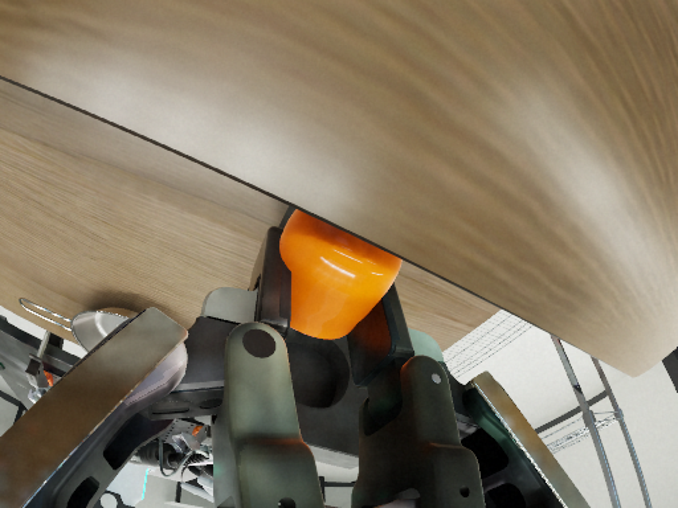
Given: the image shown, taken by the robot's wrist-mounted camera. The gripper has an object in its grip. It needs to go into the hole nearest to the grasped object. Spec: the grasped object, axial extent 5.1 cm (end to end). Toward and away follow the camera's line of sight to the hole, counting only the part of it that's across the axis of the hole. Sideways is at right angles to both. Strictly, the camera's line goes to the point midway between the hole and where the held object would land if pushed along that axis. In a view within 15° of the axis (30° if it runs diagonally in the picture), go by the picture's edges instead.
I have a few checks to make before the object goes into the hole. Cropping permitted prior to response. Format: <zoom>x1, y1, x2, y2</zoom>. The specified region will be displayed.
<zoom>140, 180, 430, 470</zoom>
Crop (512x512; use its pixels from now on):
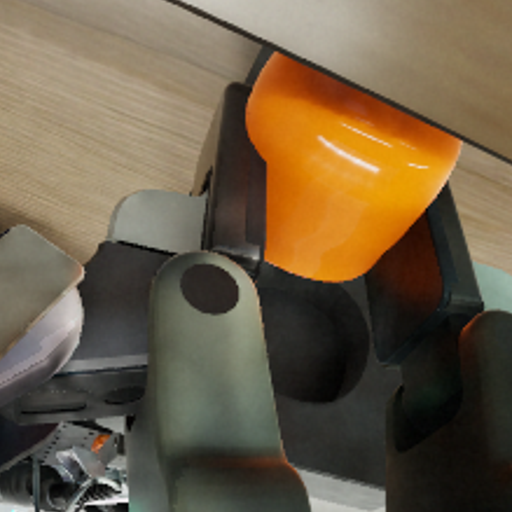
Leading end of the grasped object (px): [301, 209]
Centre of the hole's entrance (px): [297, 329]
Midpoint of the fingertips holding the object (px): [311, 155]
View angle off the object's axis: 44.0°
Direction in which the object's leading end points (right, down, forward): [-0.42, 0.68, 0.60]
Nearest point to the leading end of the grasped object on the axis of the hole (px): [367, 245]
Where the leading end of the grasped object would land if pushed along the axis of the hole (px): [243, 300]
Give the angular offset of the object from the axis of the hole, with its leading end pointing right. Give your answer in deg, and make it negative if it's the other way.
0.6
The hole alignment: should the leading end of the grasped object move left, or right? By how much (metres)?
Right, 0.014 m
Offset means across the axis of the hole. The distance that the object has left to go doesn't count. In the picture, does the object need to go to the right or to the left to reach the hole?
It needs to go to the right.
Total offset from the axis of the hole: 0.014 m
